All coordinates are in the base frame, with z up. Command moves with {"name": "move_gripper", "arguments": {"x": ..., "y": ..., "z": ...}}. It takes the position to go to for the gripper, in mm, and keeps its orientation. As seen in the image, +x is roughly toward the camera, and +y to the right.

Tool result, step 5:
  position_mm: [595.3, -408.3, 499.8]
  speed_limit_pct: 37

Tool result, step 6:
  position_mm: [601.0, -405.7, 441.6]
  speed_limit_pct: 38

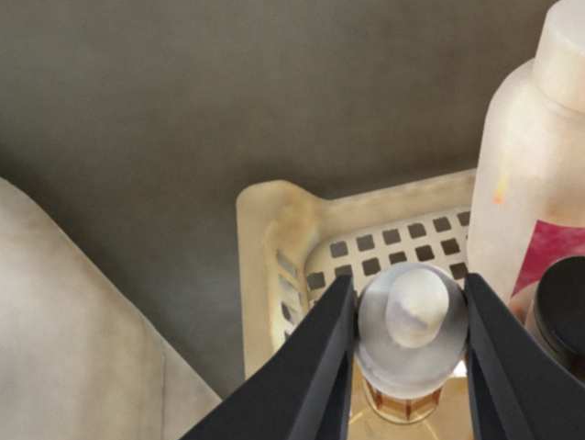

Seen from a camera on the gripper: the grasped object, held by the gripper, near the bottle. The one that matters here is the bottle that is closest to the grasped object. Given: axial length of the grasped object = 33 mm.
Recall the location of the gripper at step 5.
[595.3, -408.3, 499.8]
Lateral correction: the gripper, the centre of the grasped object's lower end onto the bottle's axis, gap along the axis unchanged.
{"name": "move_gripper", "arguments": {"x": 604.1, "y": -405.7, "z": 441.6}}
